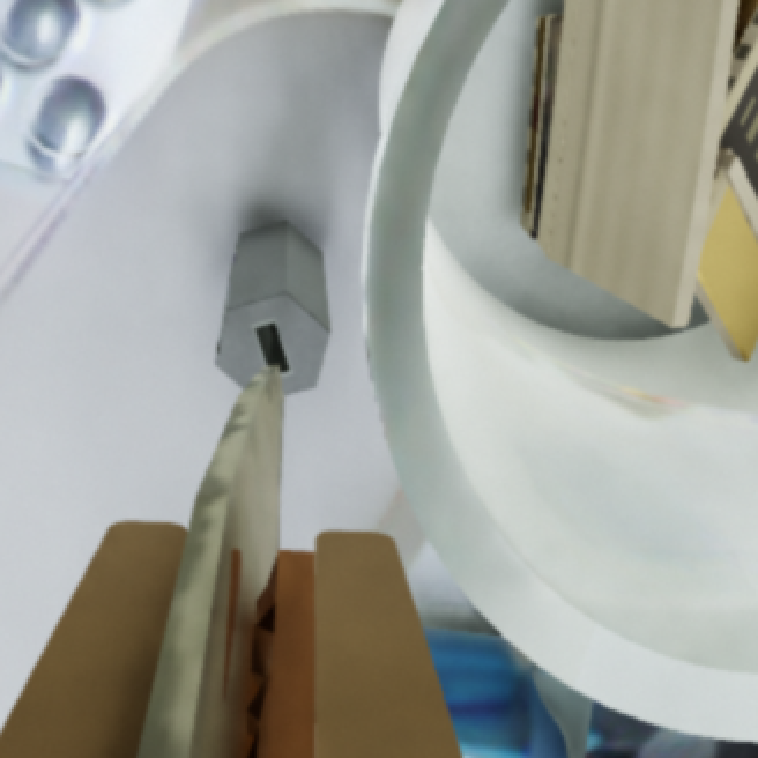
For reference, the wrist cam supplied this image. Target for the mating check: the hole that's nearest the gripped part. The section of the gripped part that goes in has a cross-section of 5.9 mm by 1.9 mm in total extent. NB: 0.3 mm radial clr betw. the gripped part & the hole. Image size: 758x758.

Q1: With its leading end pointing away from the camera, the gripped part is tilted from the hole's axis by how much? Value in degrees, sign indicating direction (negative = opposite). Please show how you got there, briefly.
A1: If it were straight, the gripped part would be seen about 21° from end-on
It's seen about 12° from end-on
Its back end leans 21 - 12 = 9° toward the camera, so its leading end points away from the camera
So: 9
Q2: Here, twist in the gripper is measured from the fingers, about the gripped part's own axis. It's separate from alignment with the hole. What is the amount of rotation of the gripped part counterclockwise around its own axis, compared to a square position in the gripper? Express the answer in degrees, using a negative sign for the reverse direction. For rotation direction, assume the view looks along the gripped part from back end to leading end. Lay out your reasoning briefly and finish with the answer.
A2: Across its leading end, its midline runs from (263, 371) to (279, 368)
Square in the fingers, that would run from (263, 369) to (279, 370)
So it's rolled about 14° counterclockwise
So: 14
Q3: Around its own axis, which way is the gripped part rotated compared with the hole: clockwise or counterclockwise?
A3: Clockwise
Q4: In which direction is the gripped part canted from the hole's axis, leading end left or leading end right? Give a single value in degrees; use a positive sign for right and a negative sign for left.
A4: 1
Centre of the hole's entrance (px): (272, 349)
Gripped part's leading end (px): (271, 369)
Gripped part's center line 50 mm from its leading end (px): (256, 501)
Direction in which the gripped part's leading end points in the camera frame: [0.04, -0.33, 0.94]
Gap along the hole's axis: 7.7 mm
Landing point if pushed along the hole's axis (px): (272, 347)
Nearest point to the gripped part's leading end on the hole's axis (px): (271, 371)
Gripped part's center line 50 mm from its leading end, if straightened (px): (263, 595)
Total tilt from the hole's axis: 9°
